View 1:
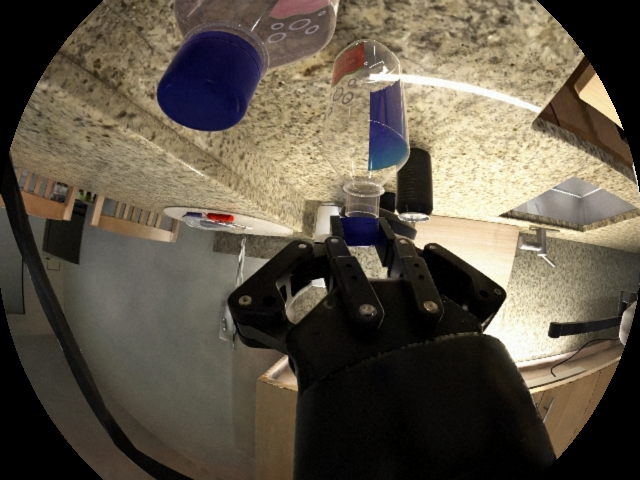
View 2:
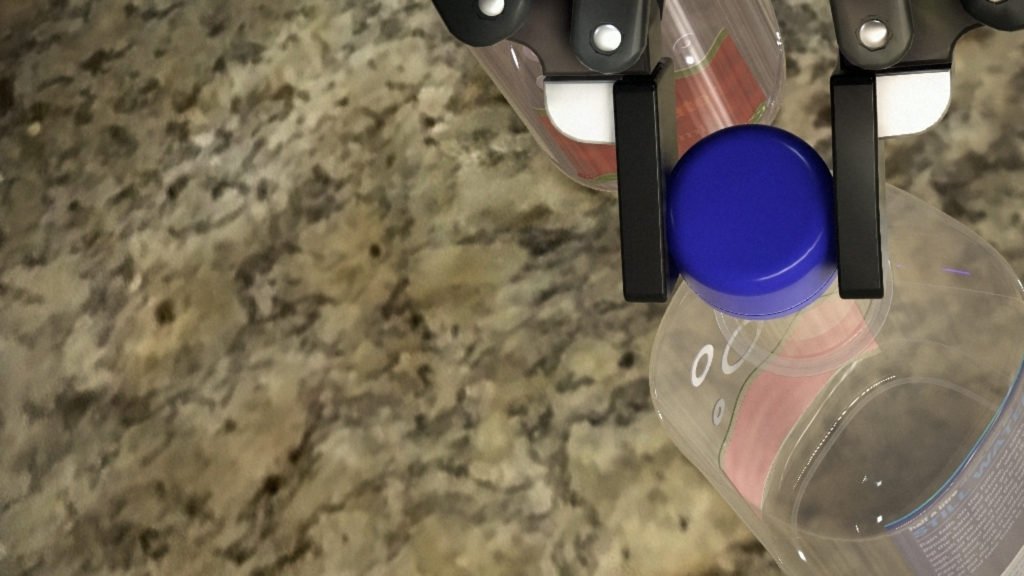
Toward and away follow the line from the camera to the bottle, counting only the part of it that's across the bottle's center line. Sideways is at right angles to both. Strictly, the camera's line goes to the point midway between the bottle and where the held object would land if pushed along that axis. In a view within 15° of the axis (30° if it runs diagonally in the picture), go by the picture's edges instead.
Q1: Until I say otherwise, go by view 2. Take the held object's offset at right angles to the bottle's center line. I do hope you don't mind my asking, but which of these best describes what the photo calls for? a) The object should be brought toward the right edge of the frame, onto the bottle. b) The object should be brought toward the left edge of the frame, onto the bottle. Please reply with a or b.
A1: a
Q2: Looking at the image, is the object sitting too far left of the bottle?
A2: Yes
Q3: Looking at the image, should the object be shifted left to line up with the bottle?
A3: No
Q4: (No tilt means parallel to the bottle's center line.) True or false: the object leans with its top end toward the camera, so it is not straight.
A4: True
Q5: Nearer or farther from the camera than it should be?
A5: farther
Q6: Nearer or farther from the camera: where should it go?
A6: nearer
